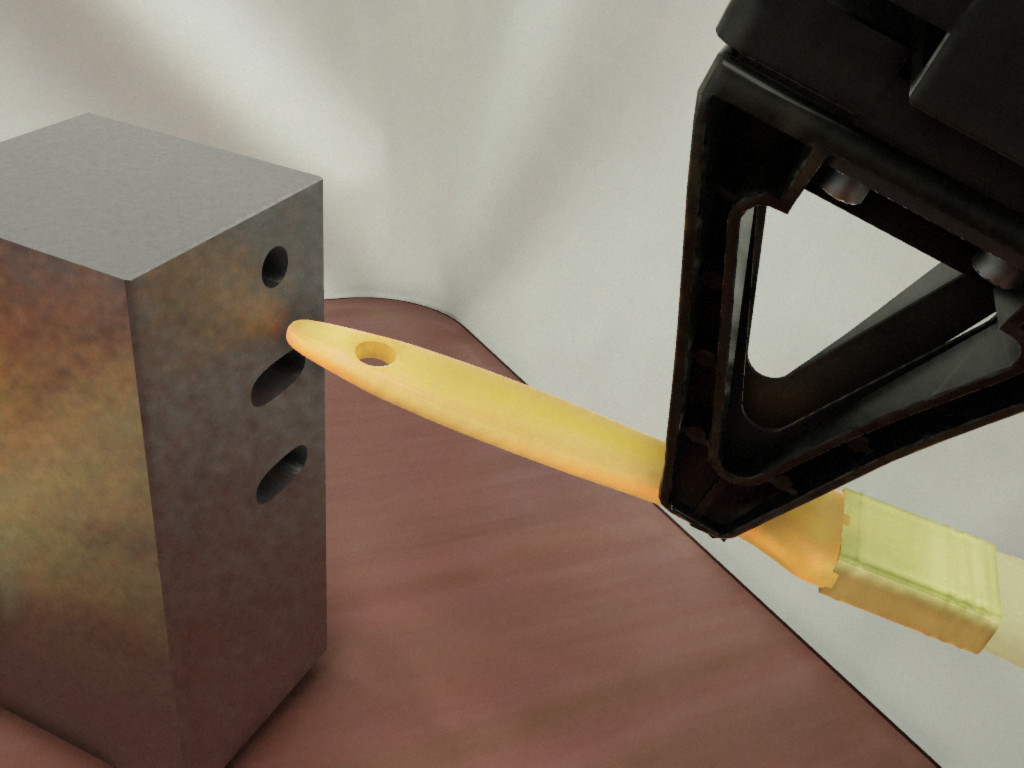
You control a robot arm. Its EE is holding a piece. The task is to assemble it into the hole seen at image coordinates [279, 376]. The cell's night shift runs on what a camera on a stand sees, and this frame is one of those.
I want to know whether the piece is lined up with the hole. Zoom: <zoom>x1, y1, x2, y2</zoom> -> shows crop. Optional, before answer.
<zoom>200, 180, 540, 520</zoom>
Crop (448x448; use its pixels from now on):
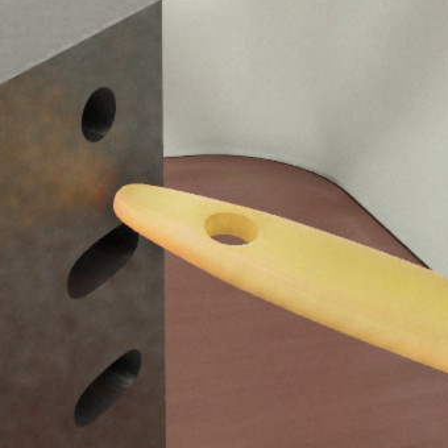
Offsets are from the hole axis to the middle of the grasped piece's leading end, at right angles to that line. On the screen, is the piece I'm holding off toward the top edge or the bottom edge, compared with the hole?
top
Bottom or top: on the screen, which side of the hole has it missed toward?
top
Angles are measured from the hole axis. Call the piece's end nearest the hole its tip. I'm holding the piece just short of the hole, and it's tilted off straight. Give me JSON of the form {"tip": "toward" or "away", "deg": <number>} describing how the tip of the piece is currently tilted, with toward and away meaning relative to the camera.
{"tip": "toward", "deg": 12}
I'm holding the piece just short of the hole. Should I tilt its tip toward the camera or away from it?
Away from the camera.
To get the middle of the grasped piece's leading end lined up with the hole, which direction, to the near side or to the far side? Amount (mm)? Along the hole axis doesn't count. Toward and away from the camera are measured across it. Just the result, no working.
far side, 5.6 mm
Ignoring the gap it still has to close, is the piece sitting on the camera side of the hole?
Yes
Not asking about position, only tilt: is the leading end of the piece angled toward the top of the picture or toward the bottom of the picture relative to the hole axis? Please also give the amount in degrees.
up, 2 degrees
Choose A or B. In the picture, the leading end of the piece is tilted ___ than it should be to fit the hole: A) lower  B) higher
B
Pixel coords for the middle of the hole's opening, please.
[104, 259]
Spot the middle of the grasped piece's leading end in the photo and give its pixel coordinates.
[116, 196]
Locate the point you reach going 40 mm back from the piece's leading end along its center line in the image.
[382, 298]
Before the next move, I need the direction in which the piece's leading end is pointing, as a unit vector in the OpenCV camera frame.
[-0.93, -0.35, 0.13]
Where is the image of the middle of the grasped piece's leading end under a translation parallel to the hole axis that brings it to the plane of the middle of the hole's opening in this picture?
[105, 193]
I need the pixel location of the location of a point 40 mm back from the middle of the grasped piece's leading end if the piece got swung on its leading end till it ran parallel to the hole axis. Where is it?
[372, 282]
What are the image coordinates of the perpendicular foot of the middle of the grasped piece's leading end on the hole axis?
[114, 263]
